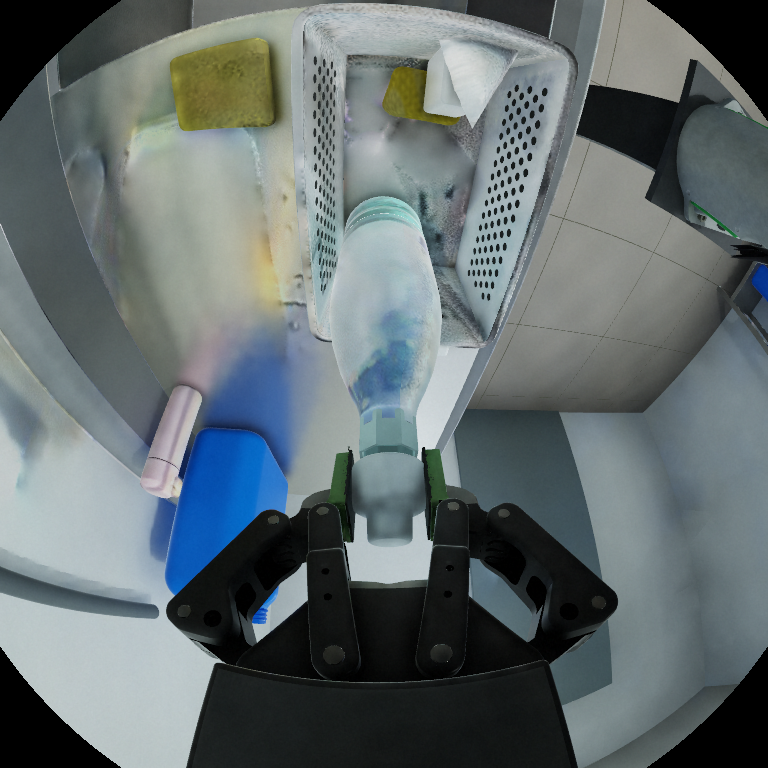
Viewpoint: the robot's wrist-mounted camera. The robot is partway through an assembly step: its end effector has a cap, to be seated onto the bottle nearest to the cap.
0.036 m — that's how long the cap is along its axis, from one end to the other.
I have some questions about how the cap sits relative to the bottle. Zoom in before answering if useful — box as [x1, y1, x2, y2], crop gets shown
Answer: [300, 400, 470, 570]
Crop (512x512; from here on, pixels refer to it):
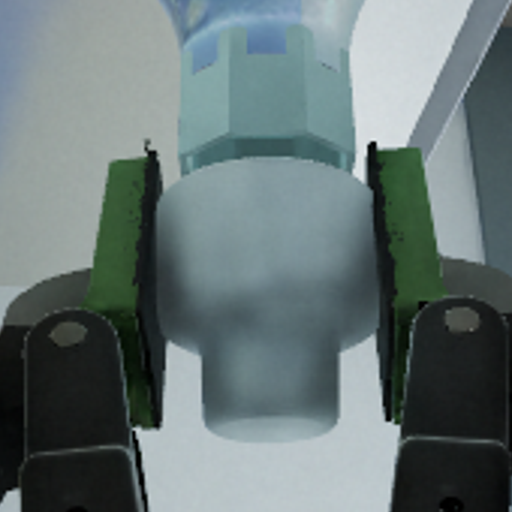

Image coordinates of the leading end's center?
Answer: [266, 207]

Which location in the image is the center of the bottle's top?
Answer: [267, 171]

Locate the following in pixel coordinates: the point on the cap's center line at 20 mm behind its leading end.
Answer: [269, 327]

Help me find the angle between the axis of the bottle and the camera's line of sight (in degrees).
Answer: 64°

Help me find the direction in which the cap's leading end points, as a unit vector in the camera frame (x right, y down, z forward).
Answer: [-0.01, -0.74, 0.67]

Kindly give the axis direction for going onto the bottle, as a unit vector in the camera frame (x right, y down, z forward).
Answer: [-0.01, -0.78, 0.63]

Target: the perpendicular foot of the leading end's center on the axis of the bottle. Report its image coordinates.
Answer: [267, 202]

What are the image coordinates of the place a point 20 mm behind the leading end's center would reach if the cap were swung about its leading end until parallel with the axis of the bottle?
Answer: [269, 329]

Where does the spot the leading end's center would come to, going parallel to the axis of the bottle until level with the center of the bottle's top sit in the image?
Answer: [266, 176]

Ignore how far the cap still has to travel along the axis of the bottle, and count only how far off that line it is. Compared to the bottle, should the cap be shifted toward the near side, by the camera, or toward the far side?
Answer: Toward the near side, 2.0 mm.

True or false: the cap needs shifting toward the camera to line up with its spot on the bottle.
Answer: True

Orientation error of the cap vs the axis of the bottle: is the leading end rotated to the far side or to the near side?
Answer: far side

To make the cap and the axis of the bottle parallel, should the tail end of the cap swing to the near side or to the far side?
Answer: far side

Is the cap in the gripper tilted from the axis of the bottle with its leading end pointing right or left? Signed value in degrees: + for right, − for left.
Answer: 0

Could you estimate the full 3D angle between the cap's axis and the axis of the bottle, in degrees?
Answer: 4°
